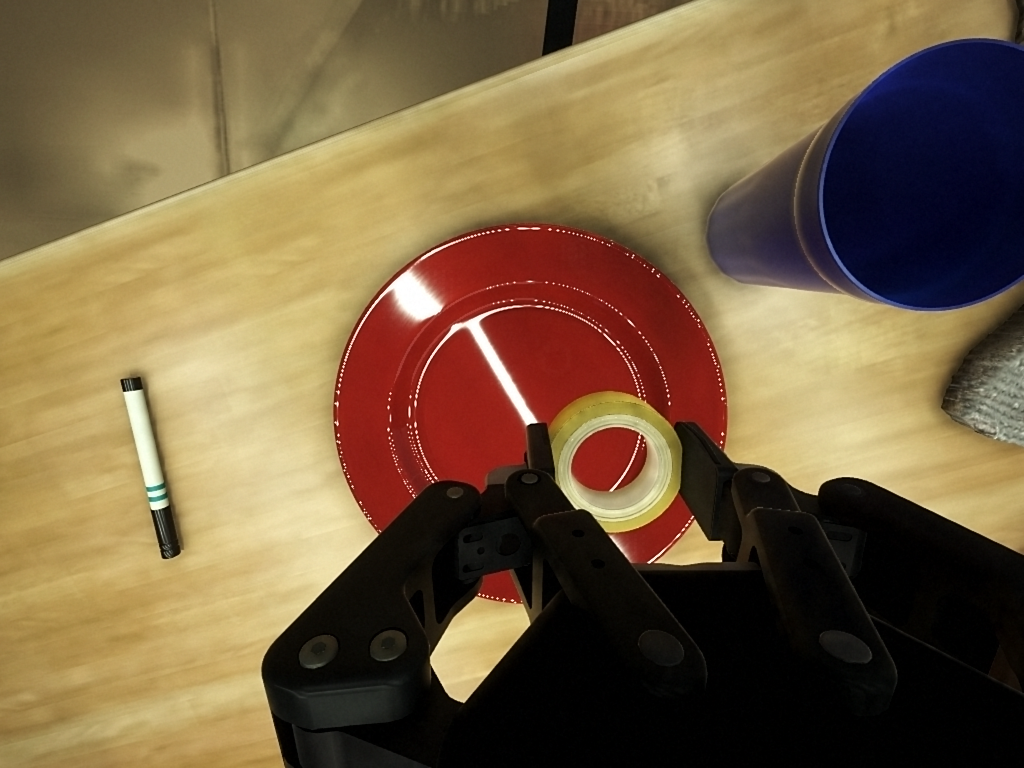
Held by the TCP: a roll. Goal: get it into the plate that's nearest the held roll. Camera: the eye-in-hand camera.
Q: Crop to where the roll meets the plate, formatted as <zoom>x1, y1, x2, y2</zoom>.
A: <zoom>240, 0, 870, 630</zoom>
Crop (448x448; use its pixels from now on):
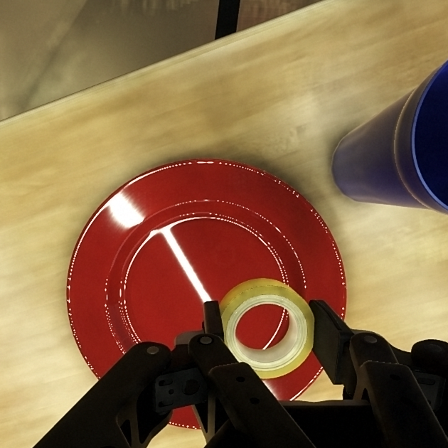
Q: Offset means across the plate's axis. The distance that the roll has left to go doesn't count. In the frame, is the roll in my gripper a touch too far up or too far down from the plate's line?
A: up
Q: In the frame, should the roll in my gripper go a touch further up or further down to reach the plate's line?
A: down
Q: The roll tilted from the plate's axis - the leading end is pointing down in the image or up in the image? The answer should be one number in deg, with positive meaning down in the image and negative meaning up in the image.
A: -0.9
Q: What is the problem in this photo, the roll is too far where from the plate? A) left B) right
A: B
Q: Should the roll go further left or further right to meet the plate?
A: left
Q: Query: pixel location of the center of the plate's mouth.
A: (203, 302)
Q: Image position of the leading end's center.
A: (260, 322)
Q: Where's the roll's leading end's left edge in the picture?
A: (214, 322)
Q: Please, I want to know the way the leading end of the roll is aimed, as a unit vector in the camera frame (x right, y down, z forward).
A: [0.00, -0.21, 0.98]
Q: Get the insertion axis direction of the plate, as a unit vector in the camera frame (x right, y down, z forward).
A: [0.05, -0.19, 0.98]
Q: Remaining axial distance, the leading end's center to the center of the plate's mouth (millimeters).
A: Can't tell exactly from this far: about 128 to 161 mm. A closer look would help.
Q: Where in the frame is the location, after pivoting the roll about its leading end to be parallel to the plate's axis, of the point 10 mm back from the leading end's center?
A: (263, 329)
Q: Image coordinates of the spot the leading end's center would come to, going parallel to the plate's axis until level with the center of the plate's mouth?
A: (237, 267)
